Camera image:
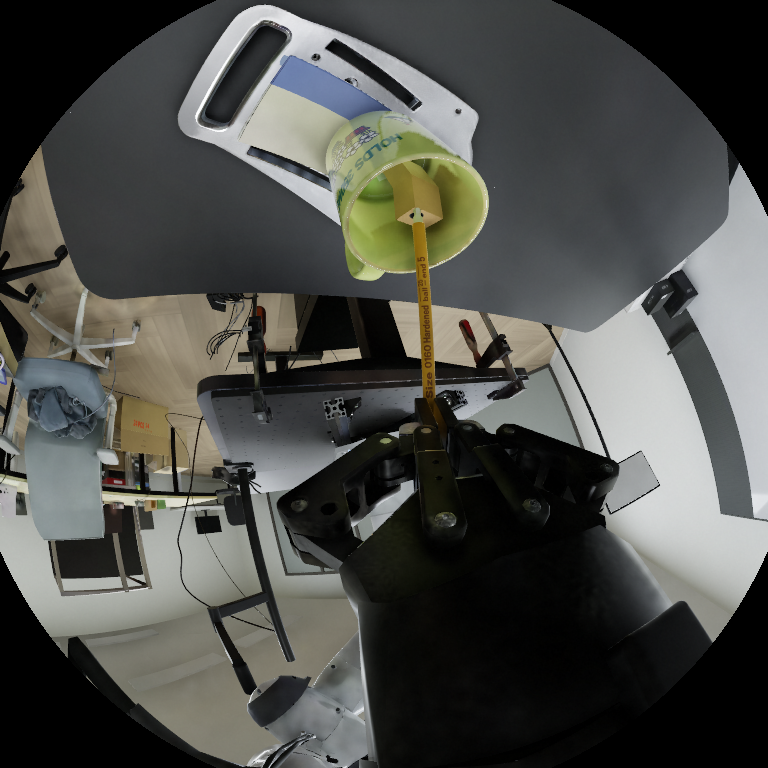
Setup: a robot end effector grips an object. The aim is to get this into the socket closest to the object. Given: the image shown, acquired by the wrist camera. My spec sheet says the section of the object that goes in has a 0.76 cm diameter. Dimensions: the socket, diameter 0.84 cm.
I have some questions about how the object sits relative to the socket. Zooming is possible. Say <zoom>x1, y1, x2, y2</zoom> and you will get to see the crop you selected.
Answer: <zoom>370, 170, 470, 270</zoom>
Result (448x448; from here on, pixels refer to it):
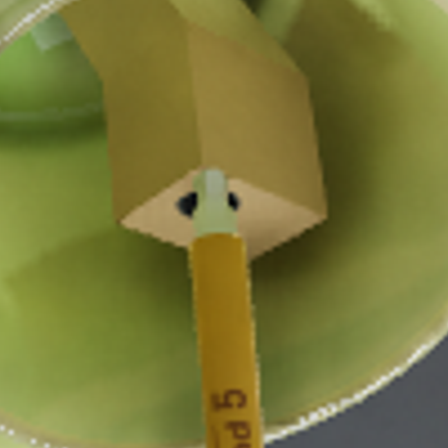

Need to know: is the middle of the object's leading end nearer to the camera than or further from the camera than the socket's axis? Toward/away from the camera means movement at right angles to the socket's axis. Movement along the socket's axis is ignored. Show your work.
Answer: Leading end at (210, 173), socket at (208, 204)
Gap along the axis ≈ 1.9 mm
Pushed straight in, it lands at (208, 162)
Its miss has a component of 41.7 px nearer to the camera
Scale that way ≈ 3.6 px/mm
Offset = 41.7 / 3.6 = 11.6 mm
=> Nearer

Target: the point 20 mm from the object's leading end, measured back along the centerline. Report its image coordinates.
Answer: (222, 300)

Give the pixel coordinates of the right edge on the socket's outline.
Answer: (237, 202)

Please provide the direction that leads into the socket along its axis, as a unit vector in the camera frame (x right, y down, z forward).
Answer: [-0.05, -1.00, -0.02]

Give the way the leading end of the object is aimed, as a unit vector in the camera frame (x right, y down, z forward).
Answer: [-0.06, -0.99, -0.12]

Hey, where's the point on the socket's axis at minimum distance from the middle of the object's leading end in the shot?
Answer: (209, 214)

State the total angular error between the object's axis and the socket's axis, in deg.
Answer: 6
